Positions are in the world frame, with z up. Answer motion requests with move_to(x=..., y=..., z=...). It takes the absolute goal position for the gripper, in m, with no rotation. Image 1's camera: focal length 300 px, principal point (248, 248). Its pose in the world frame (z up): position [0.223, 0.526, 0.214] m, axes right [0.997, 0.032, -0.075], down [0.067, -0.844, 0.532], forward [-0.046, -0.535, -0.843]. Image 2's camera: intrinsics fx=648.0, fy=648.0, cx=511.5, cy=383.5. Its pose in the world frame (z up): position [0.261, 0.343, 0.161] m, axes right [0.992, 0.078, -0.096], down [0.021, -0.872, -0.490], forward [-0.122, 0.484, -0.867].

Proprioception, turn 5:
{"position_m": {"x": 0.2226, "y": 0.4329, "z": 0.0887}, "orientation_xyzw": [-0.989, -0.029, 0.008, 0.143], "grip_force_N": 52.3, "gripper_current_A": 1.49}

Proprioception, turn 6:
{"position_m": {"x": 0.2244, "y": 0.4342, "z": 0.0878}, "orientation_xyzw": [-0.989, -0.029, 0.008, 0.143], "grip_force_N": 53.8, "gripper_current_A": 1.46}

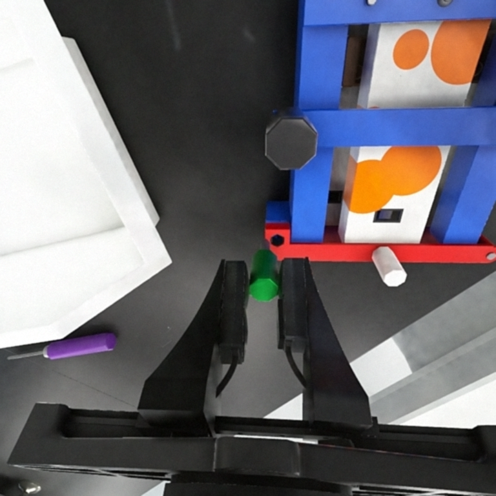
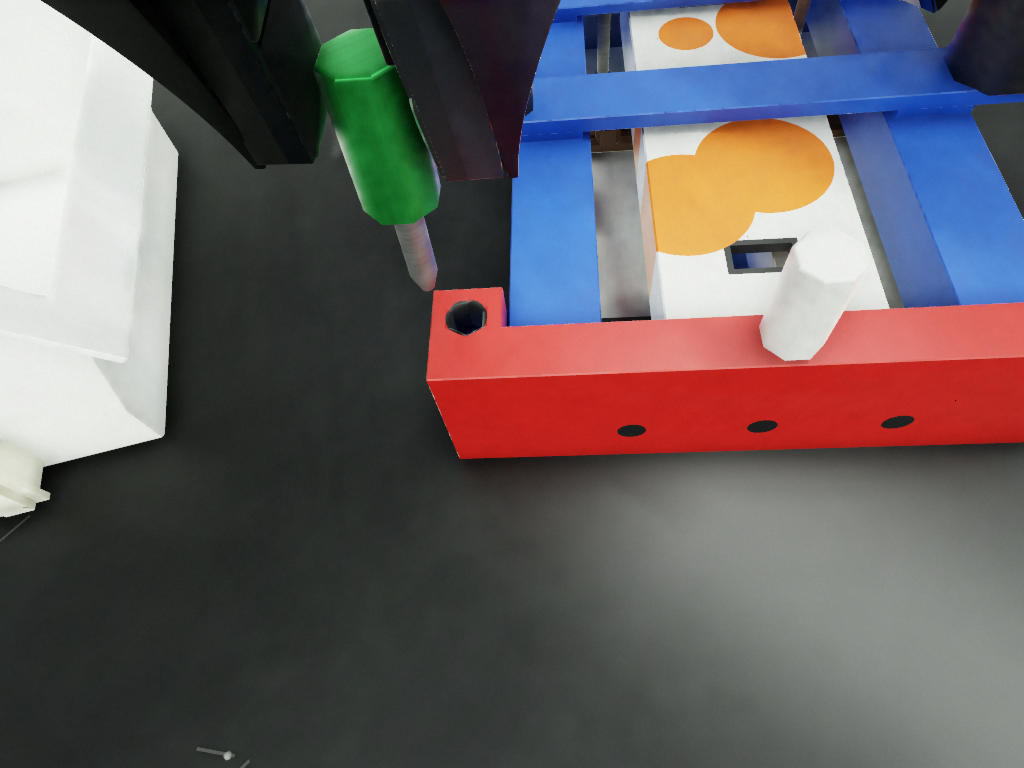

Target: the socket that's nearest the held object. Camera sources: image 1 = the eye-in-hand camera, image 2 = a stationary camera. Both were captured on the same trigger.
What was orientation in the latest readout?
[-0.989, -0.029, 0.008, 0.143]
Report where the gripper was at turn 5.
{"x": 0.2226, "y": 0.4329, "z": 0.0887}
